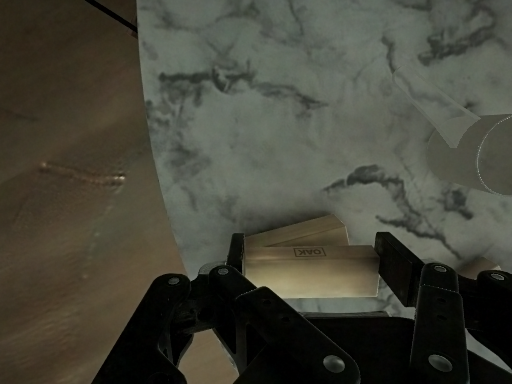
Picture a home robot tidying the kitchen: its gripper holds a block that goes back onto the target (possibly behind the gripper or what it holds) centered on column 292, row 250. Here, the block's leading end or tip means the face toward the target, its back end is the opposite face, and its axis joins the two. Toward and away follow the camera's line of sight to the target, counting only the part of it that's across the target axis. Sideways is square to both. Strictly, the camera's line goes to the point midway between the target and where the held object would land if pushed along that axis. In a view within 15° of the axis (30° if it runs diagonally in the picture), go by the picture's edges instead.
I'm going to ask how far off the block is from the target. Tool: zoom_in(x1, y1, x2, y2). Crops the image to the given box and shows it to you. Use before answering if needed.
zoom_in(200, 110, 410, 320)
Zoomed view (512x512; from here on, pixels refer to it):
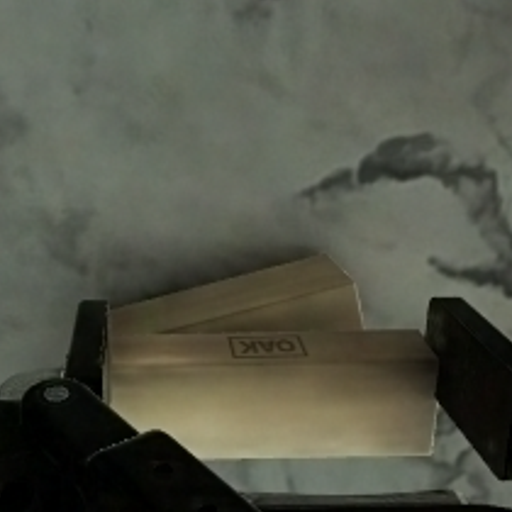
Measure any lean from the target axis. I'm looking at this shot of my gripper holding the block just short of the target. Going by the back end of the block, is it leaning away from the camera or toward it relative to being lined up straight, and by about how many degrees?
Away from the camera, 3°
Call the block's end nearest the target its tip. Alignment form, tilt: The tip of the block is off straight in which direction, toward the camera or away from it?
The tip is off straight by 3° toward the camera.
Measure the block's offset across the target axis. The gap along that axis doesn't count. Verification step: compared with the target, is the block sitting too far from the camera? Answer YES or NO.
YES
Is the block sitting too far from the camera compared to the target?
Yes
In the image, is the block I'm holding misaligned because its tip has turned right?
Yes
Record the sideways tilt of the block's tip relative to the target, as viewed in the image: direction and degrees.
Right, 5°
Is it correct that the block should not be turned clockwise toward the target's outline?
Yes
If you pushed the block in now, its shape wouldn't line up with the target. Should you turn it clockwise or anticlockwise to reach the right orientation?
Turn it anticlockwise.
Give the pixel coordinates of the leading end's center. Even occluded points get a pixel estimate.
(259, 377)
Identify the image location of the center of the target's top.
(224, 343)
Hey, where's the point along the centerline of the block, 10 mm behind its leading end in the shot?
(266, 401)
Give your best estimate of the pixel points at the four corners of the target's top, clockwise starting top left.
(79, 353), (356, 280), (366, 333), (94, 404)
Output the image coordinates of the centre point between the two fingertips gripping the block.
(260, 320)
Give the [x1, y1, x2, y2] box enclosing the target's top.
[79, 280, 366, 404]
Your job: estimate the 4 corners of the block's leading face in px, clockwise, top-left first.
(103, 334), (419, 328), (409, 418), (106, 424)
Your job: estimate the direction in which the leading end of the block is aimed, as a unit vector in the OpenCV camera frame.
[-0.01, -0.31, 0.95]
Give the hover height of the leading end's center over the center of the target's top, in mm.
14.9
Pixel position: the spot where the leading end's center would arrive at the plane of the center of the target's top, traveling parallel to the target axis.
(246, 350)
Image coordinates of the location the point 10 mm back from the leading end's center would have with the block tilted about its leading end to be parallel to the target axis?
(269, 397)
